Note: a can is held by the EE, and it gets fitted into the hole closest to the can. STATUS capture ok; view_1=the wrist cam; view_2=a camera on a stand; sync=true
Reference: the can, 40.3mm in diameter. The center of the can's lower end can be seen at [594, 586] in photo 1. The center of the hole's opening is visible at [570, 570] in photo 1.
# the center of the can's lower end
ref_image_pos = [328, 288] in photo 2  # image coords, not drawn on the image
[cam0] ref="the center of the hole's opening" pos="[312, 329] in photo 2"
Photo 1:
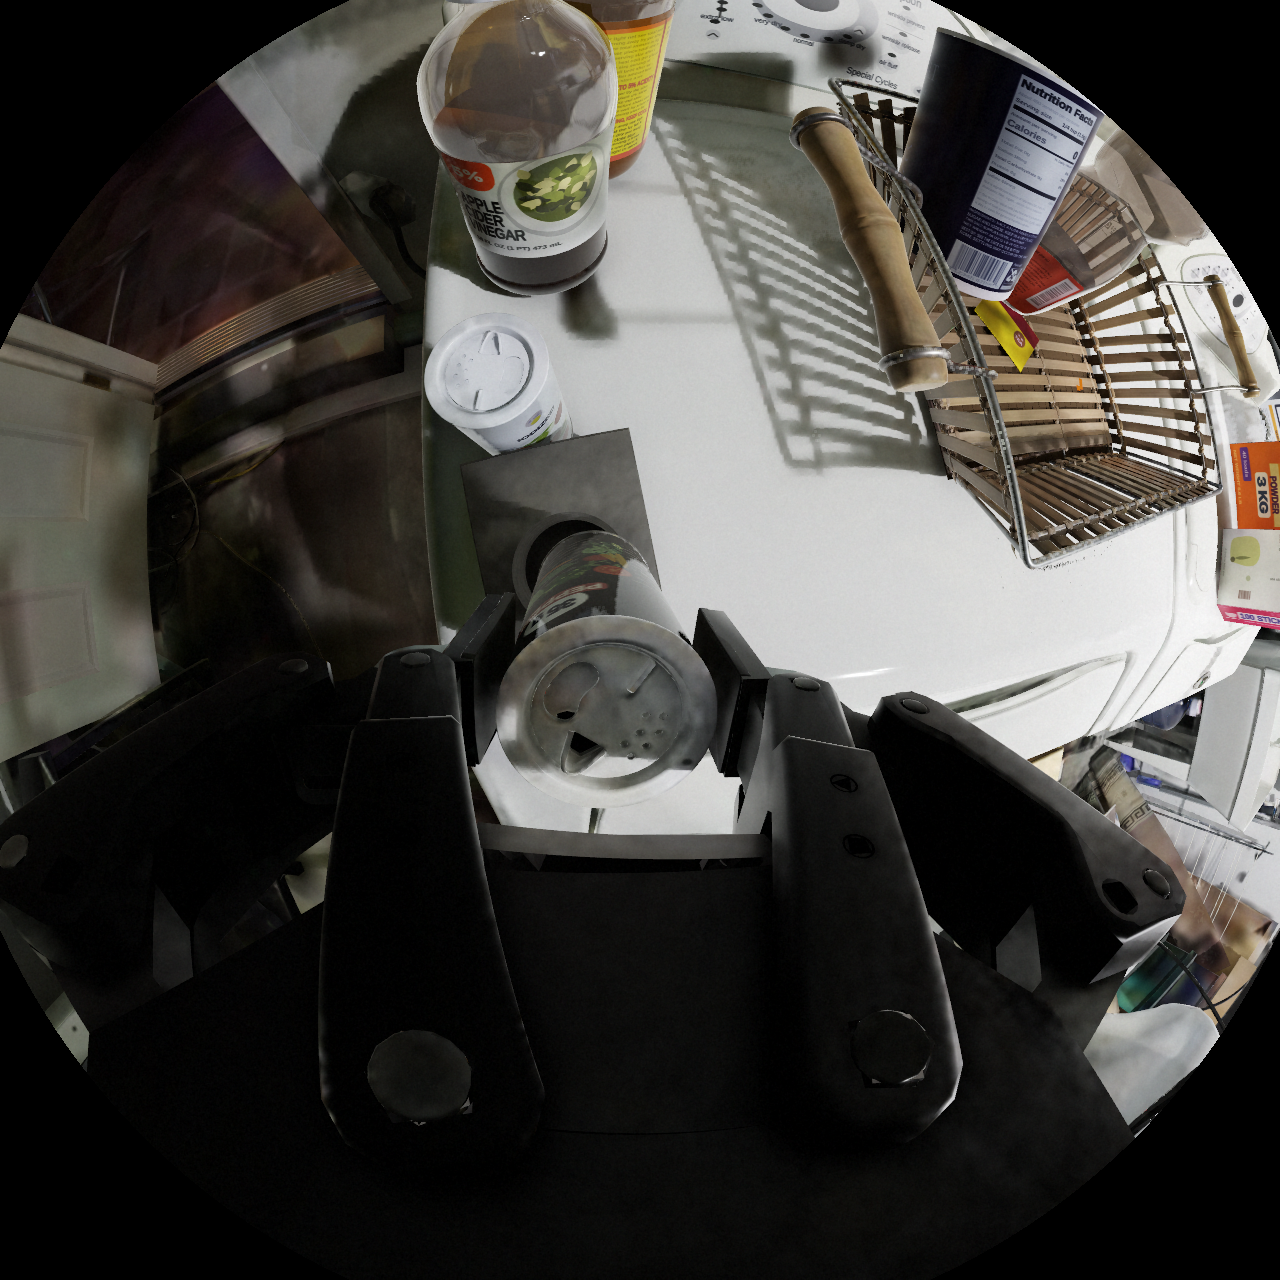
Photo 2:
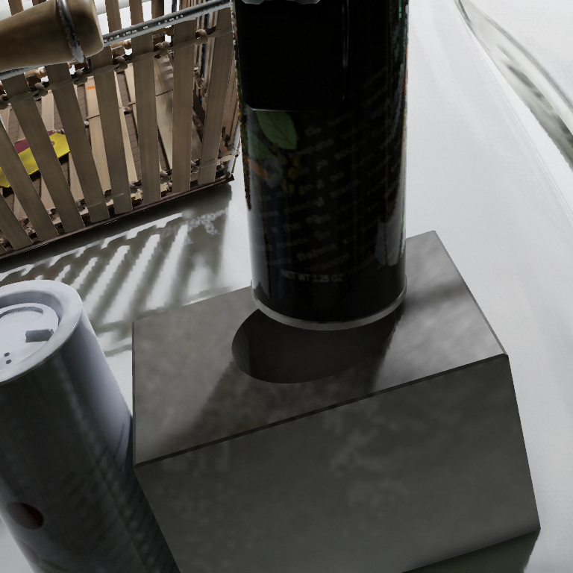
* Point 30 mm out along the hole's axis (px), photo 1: [566, 573]
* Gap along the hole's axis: 6 mm
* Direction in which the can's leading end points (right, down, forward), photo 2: [0.05, 0.85, 0.52]
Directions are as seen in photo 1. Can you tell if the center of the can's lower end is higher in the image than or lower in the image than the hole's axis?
Lower
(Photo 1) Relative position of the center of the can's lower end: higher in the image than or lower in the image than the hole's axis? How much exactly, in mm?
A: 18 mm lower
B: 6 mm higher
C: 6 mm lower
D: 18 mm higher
C
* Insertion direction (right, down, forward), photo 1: [-0.10, -0.16, 0.98]
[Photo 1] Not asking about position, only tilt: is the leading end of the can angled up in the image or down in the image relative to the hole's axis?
Up
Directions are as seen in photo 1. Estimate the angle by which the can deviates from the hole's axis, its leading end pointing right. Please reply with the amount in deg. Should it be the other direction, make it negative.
-1
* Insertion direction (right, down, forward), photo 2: [0.26, 0.82, 0.51]
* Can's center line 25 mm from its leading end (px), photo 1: [596, 608]
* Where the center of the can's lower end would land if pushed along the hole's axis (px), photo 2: [334, 307]
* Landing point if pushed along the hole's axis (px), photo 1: [594, 585]
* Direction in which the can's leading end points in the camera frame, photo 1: [-0.11, -0.37, 0.92]
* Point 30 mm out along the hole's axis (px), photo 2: [282, 229]
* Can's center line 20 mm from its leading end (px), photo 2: [326, 219]
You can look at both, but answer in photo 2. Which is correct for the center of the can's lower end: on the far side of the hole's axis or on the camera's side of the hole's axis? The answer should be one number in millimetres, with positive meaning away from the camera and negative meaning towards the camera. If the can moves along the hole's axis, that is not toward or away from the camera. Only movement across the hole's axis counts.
7
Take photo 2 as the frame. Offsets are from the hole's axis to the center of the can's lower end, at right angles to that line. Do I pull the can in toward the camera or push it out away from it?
Pull it in toward the camera, 7 mm.
